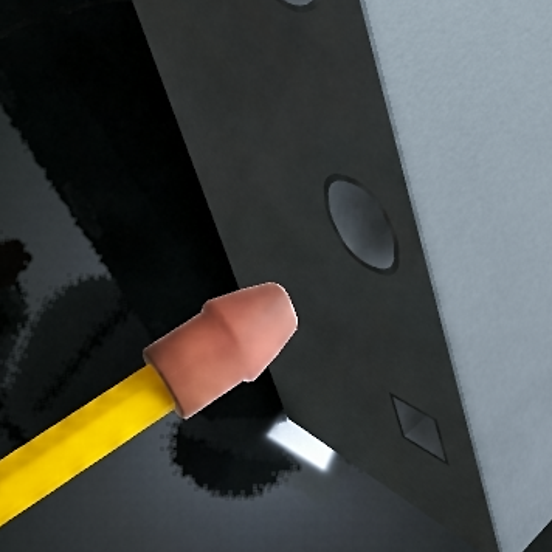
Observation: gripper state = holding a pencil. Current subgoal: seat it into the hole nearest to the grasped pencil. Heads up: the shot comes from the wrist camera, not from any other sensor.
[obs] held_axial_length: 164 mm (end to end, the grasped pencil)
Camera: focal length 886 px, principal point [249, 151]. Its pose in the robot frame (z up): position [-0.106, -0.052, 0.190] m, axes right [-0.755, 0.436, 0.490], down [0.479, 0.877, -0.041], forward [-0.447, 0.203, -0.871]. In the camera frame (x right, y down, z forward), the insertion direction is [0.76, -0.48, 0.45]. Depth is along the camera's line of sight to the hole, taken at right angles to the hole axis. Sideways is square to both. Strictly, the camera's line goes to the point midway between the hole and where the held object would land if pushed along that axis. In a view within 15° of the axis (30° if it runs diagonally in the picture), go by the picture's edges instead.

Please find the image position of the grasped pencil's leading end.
[287, 303]
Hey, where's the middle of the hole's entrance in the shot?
[360, 225]
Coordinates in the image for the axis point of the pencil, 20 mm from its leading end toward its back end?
[176, 376]
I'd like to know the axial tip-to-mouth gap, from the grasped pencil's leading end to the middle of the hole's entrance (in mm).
20.0
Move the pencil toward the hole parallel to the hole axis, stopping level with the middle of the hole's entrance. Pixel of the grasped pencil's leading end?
[378, 234]
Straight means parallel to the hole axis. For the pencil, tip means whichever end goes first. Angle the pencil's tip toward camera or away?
away
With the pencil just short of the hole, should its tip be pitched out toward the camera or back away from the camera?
Back away from the camera
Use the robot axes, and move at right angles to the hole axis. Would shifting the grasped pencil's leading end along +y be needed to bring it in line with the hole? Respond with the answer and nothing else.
no
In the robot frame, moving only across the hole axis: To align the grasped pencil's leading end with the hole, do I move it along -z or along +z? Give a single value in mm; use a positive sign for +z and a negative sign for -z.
-3.7
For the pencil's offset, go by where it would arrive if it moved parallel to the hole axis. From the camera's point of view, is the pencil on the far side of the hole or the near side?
The near side
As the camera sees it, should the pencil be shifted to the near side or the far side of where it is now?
the far side
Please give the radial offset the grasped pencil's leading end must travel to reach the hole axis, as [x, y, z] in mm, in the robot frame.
[0.0, -1.6, -3.7]
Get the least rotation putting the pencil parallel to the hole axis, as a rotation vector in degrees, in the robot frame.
[0, -8, 0]
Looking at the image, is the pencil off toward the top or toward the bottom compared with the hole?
It's off toward the bottom of the image.
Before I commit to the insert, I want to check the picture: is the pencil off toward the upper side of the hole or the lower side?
It's off toward the lower side in the picture.
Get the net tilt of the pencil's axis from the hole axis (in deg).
8
